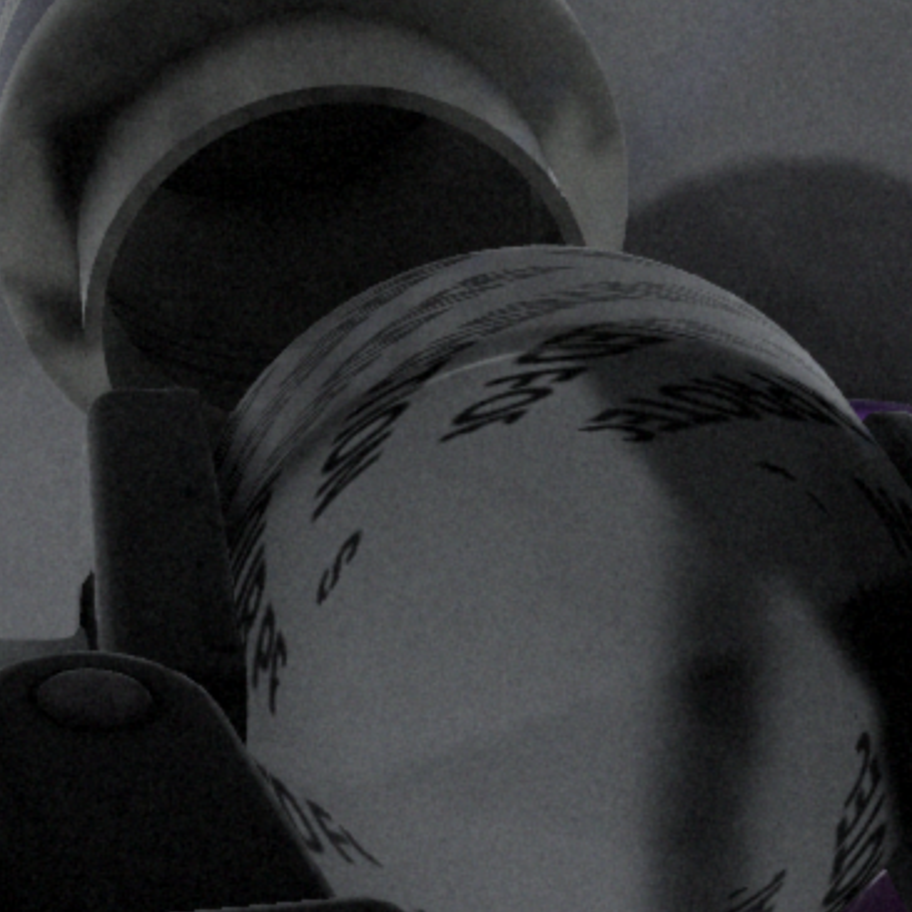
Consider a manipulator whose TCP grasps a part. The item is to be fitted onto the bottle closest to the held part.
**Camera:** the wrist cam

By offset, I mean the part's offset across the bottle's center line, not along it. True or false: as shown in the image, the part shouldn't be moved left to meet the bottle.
False
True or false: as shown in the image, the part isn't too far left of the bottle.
True
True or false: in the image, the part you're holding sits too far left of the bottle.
False
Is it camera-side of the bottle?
No.
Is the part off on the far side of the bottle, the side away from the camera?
Yes
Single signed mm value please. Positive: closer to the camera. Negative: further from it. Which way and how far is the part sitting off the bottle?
-5.4
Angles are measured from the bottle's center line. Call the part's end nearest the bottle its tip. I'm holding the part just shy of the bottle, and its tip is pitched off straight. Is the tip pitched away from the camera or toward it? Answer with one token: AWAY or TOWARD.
AWAY
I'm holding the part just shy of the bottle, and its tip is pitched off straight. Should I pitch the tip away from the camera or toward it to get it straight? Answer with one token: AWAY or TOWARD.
TOWARD
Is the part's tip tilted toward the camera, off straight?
No.
